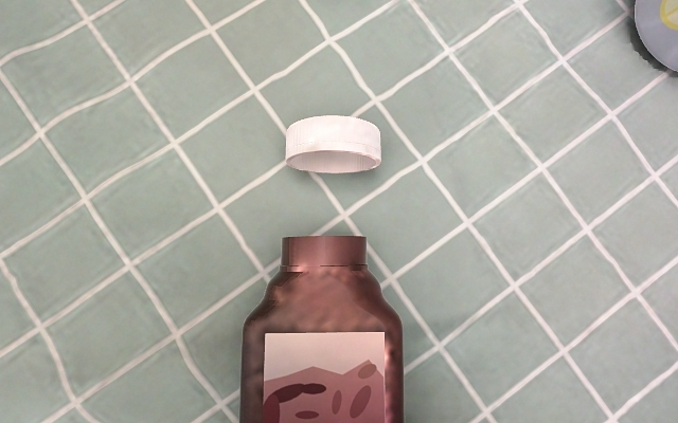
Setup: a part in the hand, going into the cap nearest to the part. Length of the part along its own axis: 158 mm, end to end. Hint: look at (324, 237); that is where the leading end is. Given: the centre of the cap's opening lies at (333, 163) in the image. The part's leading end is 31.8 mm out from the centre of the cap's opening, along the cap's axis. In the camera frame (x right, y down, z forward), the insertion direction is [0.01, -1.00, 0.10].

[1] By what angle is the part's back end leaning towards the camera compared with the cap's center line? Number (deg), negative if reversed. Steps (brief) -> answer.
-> Leading end at (324, 237)
50 mm back along its center line: (324, 359)
If it were straight, that would be at (323, 358)
The difference has a component of 0.9 px closer to the camera
At about 0.84 px/mm, that's 0.9 / 0.84 = 1.1 mm
Its back end leans asin(1.1 / 50) = 1° that way, so its leading end points farther from the camera
Final answer: 1

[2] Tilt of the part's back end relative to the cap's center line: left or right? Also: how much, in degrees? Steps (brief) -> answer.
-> Leading end at (324, 237)
50 mm back along its center line: (324, 359)
If it were straight, that would be at (323, 358)
The difference has a component of 1.5 px right
At about 2.43 px/mm, that's 1.5 / 2.43 = 0.6 mm
Its back end leans asin(0.6 / 50) = 1° that way, so its leading end points left
Final answer: Right, 1°

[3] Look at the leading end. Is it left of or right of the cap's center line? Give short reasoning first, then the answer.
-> Leading end at (324, 237), cap at (333, 163)
Gap along the axis ≈ 31.8 mm
Pushed straight in, it lands at (324, 164)
Its miss has a component of 8.4 px left
Scale that way ≈ 2.3 px/mm
Offset = 8.4 / 2.3 = 3.7 mm
Final answer: Left
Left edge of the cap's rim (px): (290, 162)
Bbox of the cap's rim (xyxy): [290, 151, 376, 172]
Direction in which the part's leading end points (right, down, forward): [-0.01, -0.99, 0.12]
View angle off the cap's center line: 76°
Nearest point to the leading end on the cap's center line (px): (332, 237)
